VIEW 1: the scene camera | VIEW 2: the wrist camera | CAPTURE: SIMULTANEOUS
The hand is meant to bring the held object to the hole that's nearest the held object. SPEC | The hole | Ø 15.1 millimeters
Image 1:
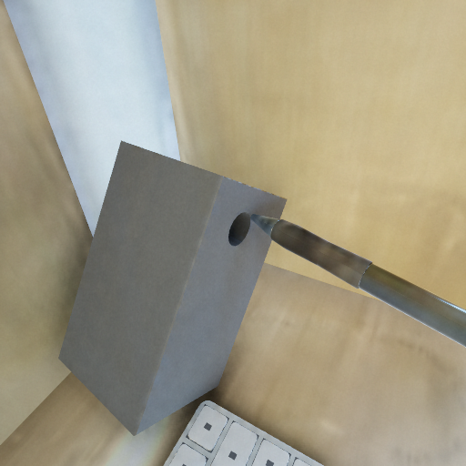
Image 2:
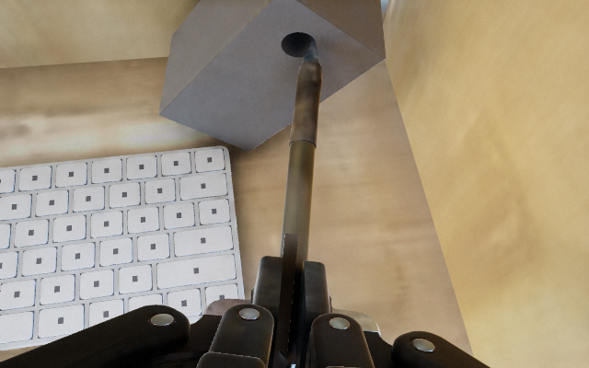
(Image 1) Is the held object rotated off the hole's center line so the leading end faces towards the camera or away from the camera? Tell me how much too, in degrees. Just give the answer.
away, 1 degree
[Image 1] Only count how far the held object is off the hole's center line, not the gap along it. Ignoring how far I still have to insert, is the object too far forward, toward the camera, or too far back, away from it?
It's too far back.
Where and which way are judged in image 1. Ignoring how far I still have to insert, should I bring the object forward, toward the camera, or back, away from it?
I should bring it forward.
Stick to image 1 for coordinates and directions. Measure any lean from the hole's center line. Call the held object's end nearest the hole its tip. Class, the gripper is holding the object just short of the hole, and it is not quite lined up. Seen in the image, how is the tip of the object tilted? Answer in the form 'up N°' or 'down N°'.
up 5°
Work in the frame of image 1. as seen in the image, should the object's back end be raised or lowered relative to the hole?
it should be raised.
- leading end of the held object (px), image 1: [252, 216]
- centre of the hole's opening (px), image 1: [239, 229]
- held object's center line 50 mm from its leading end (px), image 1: [366, 275]
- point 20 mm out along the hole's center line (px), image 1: [281, 247]
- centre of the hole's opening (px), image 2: [298, 45]
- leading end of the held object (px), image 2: [313, 43]
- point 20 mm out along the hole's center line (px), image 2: [298, 82]
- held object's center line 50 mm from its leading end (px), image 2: [303, 147]
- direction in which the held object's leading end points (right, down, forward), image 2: [0.09, -0.91, 0.41]
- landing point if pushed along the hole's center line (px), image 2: [313, 39]
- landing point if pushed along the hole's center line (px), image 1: [248, 214]
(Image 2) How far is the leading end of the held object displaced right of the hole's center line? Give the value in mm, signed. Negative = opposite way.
6.2
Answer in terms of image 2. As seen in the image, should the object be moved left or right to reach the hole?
Left
